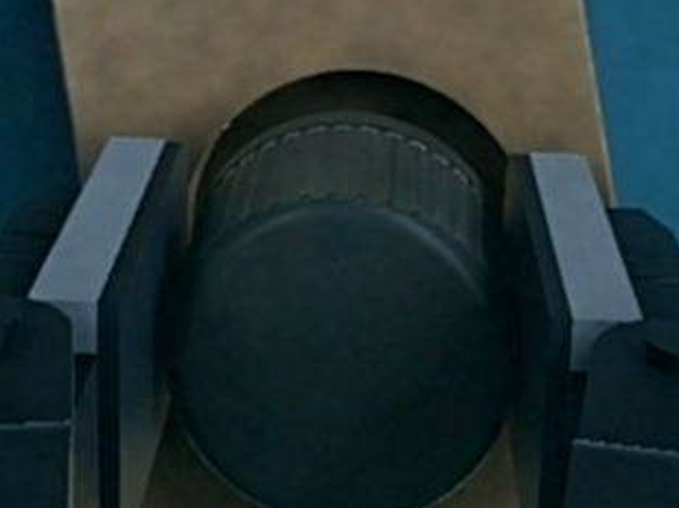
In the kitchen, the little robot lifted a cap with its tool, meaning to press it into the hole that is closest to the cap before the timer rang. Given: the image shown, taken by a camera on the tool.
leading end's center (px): (349, 267)
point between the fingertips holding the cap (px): (342, 272)
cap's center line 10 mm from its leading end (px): (344, 317)
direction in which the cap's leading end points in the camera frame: [0.02, -0.27, 0.96]
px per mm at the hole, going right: 10.4
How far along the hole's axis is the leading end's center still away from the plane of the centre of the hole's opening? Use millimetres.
Hard to tell when looking along the axis: roughly 0 to 17 mm. A look from the side would help.
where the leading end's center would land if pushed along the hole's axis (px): (351, 255)
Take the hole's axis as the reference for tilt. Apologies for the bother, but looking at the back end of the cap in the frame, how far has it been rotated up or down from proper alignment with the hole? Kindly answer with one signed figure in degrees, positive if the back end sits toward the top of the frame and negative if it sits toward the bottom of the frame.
-14°
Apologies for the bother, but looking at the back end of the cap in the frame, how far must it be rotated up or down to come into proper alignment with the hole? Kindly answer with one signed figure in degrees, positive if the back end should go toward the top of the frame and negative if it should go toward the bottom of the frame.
+14°
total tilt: 14°
